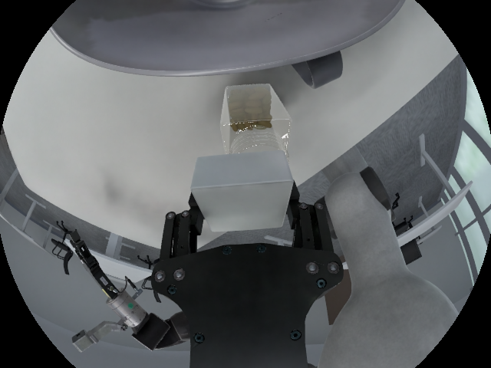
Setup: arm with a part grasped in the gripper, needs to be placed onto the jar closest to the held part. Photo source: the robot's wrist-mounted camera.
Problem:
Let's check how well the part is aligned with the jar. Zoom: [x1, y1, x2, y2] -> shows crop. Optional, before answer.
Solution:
[150, 90, 330, 270]
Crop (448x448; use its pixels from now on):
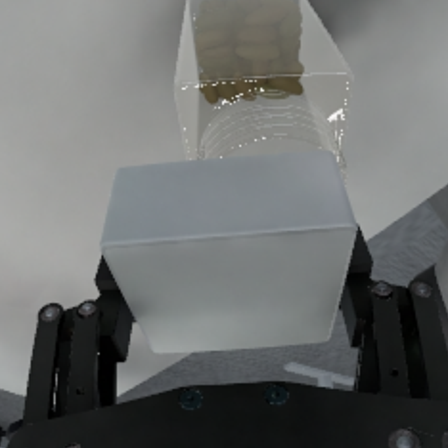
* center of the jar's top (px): (274, 194)
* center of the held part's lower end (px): (231, 230)
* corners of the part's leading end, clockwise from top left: (113, 167), (335, 149), (318, 277), (157, 288)
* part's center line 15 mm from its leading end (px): (233, 271)
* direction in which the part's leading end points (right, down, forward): [-0.05, -0.76, 0.65]
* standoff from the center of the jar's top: 9.1 mm
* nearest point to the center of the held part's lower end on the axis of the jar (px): (278, 216)
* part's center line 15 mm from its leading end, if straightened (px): (234, 271)

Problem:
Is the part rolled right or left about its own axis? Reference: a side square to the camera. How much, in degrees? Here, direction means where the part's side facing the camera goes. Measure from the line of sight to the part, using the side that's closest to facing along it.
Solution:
left, 2.2°

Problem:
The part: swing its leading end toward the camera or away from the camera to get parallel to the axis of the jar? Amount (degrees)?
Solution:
toward, 0.1°

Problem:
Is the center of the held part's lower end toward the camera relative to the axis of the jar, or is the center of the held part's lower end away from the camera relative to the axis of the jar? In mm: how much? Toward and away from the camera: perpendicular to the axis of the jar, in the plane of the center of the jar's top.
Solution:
away, 3.9 mm

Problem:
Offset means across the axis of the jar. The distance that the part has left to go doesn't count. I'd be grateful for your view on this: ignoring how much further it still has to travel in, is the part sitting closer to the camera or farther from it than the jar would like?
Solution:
farther
